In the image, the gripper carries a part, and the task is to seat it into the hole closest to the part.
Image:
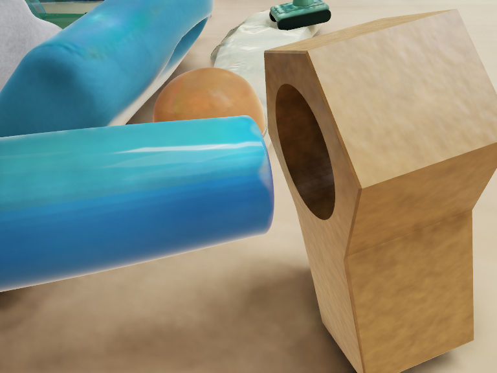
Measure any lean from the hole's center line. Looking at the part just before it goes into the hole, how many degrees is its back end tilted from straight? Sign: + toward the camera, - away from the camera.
+5°

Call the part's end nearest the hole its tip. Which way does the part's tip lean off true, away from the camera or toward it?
Away

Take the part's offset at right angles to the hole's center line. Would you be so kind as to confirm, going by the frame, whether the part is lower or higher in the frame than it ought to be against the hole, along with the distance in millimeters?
Lower, 2 mm

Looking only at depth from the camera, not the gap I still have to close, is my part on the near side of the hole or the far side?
It's on the far side.

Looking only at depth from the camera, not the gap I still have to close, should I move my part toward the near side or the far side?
Toward the near side.

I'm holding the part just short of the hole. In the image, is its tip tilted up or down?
Down

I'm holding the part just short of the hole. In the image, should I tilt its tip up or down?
Up

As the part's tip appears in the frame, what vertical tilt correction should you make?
Tip tilted up
